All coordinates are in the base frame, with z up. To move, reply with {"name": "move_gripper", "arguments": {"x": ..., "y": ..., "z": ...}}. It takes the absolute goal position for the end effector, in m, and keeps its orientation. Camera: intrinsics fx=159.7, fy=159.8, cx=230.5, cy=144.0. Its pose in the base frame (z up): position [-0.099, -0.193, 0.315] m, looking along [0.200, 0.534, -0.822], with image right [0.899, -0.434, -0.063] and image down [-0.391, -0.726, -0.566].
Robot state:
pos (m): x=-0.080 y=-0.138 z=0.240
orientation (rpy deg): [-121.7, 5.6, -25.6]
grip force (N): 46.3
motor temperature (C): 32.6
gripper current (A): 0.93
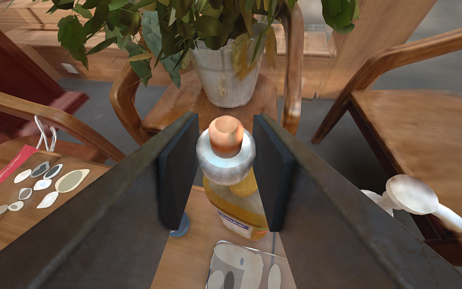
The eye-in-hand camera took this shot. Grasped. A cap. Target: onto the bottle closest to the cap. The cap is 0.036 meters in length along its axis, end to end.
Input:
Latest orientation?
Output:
[-121.7, 5.6, -25.6]

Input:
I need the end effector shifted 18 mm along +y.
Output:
{"name": "move_gripper", "arguments": {"x": -0.080, "y": -0.120, "z": 0.240}}
